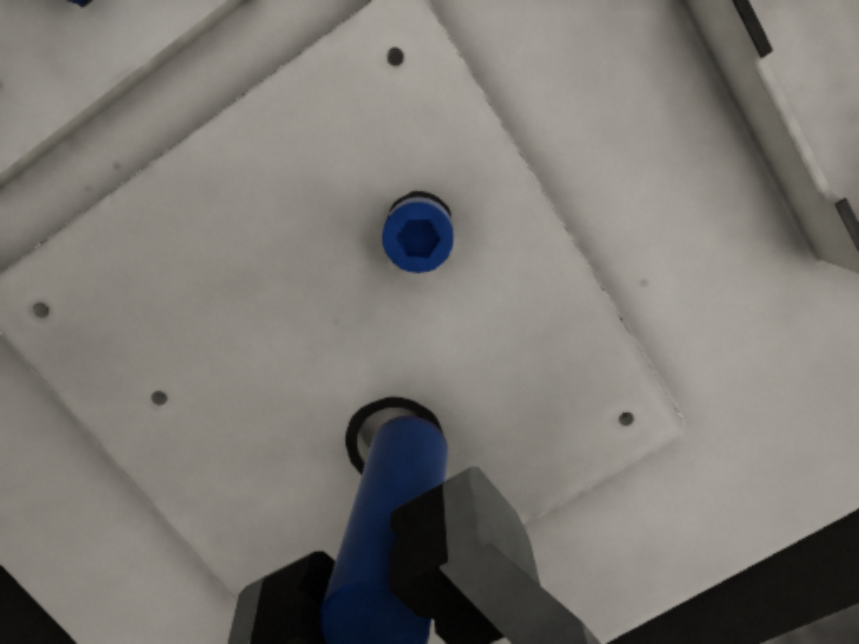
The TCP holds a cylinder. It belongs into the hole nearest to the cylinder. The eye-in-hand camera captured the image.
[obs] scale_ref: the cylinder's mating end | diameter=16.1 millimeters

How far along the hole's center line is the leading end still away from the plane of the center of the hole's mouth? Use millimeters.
9.1 mm
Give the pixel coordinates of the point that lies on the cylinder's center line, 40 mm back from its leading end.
(381, 579)
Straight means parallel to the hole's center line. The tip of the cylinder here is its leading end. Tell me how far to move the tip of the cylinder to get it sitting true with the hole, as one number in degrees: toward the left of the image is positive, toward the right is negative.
5°
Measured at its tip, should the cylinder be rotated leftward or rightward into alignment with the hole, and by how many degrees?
Leftward, 5°
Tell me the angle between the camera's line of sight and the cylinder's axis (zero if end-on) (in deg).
31°
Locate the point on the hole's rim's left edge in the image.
(356, 440)
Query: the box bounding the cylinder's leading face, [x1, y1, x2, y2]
[372, 414, 448, 481]
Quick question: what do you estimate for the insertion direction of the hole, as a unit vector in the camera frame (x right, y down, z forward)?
[0.00, -0.28, 0.96]
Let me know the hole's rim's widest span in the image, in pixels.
77 px
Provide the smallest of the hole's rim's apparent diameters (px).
70 px
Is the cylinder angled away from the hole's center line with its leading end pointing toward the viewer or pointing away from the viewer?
Toward
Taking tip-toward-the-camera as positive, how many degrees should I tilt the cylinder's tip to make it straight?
-4 degrees
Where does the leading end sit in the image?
(410, 448)
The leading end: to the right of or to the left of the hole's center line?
Right
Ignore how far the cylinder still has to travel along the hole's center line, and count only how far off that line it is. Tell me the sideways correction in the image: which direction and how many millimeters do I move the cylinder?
Left, 3.2 mm
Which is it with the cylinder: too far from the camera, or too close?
Too close to the camera, 3.4 mm.
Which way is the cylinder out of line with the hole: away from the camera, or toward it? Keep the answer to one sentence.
It is out of line toward the camera.
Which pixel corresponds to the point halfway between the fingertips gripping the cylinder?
(382, 543)
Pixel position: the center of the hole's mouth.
(395, 443)
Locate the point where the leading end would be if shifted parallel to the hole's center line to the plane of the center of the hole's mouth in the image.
(411, 430)
